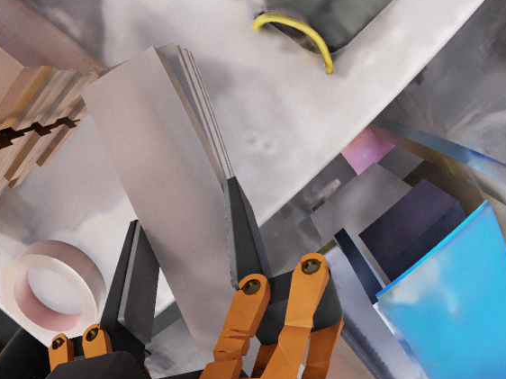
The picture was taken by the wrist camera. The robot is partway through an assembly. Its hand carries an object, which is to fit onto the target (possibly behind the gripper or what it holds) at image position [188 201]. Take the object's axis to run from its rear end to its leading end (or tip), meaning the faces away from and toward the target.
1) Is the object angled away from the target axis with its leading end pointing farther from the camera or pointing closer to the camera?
Farther
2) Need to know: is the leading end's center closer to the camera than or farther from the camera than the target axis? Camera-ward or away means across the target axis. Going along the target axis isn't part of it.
Farther
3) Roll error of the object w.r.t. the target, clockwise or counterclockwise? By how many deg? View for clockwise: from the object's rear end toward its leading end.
Counterclockwise, 8 deg
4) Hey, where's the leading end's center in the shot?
[197, 221]
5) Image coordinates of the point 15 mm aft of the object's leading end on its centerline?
[190, 227]
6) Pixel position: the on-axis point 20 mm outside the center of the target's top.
[184, 213]
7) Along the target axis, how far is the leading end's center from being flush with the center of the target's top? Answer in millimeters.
22.3 mm
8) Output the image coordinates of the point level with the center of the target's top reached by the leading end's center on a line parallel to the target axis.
[200, 206]
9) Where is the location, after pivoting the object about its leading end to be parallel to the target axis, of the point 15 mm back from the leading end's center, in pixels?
[194, 232]
